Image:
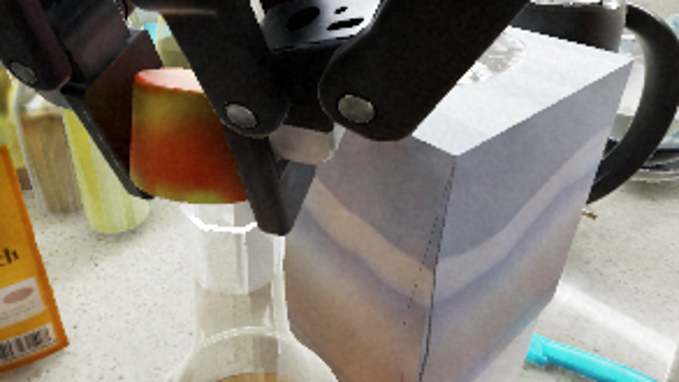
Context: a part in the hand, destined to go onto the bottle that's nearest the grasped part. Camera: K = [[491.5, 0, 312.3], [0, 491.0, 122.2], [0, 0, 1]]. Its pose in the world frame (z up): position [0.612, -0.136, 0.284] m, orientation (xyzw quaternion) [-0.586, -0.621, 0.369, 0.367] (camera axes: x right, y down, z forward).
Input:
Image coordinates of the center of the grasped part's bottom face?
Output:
(202, 179)
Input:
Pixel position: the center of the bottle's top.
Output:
(233, 199)
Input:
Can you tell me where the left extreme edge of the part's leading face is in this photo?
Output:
(130, 175)
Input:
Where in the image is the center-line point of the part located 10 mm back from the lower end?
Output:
(206, 136)
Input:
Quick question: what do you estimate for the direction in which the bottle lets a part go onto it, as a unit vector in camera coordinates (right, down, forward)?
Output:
[-0.02, 0.89, 0.46]
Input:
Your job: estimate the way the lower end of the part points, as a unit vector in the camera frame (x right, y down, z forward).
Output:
[-0.13, 0.97, 0.21]
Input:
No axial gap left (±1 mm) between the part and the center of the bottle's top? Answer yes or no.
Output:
No
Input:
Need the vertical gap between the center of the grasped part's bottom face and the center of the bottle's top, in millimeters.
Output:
10
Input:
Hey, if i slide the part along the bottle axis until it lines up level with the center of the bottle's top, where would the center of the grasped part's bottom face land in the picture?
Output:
(205, 213)
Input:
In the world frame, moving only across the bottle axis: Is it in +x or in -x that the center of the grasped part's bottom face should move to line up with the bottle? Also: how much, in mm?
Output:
6 mm -x
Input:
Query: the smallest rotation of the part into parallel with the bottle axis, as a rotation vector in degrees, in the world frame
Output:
[6, 15, 0]
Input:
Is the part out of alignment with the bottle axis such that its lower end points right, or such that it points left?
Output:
Left
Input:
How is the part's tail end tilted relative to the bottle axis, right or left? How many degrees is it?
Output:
9° right
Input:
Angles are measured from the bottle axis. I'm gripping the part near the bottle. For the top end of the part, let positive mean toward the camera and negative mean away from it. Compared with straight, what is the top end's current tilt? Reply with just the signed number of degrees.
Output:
-14
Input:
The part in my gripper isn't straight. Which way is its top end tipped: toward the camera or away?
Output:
Away from the camera.
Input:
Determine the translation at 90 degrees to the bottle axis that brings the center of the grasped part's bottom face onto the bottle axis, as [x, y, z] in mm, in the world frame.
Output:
[-6.1, 5.5, 0.0]
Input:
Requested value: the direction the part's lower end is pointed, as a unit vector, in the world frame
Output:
[0.27, -0.10, -0.96]
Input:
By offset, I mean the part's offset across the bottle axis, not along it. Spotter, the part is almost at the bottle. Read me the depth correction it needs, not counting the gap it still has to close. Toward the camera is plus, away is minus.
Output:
-5 mm
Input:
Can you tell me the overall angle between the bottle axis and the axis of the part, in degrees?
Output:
16
